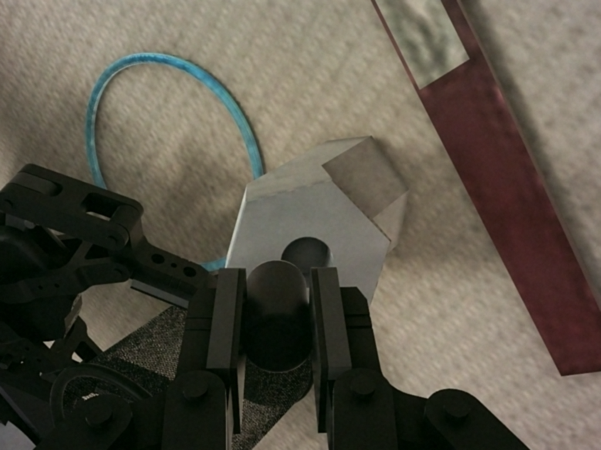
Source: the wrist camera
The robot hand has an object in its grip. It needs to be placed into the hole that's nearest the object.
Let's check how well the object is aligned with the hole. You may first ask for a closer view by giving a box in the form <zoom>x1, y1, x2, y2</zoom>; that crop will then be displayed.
<zoom>170, 130, 390, 350</zoom>
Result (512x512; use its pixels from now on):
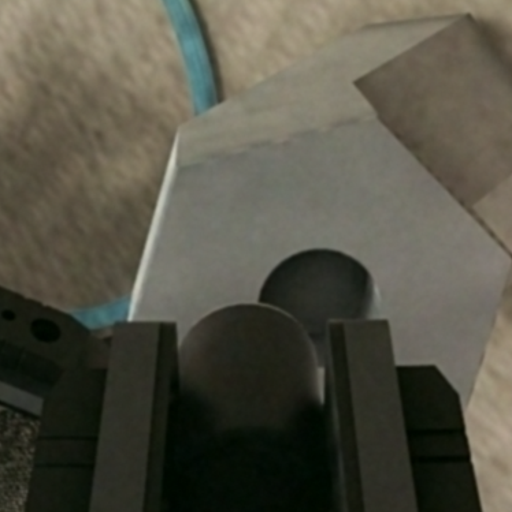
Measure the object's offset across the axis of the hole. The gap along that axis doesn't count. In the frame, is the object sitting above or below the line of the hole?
Above
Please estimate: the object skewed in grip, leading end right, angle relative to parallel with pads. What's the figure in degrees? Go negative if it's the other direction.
-1
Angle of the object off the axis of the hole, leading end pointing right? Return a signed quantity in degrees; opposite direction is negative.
0
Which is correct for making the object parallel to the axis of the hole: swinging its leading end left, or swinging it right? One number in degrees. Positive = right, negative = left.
0
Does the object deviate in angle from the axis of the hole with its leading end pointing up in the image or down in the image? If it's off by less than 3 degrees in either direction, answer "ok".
Up
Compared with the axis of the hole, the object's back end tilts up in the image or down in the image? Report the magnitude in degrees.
Down, 13 degrees
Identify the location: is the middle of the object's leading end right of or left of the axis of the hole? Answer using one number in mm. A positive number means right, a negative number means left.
-11.8
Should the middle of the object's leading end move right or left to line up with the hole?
Right
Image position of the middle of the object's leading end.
(246, 359)
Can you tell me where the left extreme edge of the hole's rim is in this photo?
(257, 309)
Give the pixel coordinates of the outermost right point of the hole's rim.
(380, 307)
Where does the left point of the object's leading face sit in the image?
(176, 360)
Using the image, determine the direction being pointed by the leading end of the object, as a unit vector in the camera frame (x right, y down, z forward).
[-0.05, -0.41, 0.91]
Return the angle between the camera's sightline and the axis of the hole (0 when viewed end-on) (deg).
16 degrees
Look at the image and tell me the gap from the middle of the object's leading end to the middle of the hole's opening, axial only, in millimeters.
35.5 mm
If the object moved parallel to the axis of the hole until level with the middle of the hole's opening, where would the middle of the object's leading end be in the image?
(239, 290)
